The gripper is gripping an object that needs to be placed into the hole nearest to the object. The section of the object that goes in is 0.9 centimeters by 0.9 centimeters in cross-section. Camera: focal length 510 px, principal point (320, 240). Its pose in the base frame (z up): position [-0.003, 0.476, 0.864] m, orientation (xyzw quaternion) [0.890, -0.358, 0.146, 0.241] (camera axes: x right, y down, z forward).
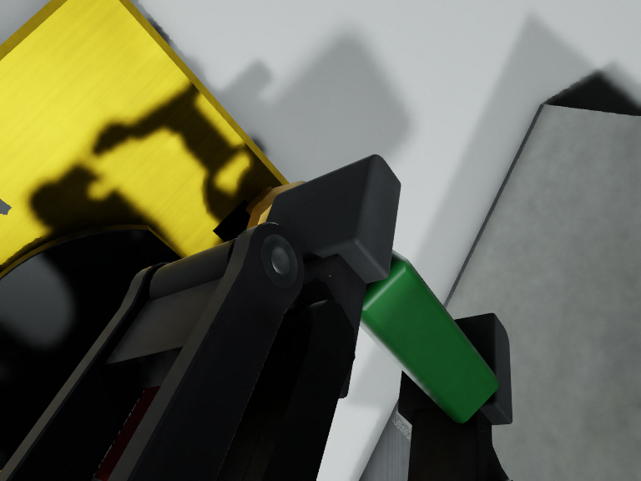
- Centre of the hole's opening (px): (243, 229)
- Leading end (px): (264, 206)
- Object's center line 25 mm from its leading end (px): (300, 236)
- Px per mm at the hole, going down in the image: 3.5
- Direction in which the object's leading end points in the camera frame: [-0.42, -0.33, 0.84]
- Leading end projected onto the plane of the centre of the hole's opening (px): (263, 205)
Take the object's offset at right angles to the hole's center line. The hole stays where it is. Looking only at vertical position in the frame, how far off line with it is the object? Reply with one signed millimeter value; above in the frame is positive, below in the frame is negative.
+6.0 mm
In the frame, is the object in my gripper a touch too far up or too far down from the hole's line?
up
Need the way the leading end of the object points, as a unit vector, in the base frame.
[0.01, 0.00, -1.00]
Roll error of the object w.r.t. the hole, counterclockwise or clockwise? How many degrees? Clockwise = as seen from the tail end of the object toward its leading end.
1° clockwise
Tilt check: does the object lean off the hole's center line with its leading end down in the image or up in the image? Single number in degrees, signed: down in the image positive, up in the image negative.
-1
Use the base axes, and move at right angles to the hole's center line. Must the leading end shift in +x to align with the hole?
No
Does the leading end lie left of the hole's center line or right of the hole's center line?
Right
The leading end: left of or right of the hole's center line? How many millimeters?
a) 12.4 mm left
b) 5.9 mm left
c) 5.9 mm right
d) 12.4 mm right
c
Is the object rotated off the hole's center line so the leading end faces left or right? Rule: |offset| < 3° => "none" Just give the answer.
none
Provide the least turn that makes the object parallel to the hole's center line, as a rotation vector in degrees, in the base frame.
[0, 1, 0]
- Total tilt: 1°
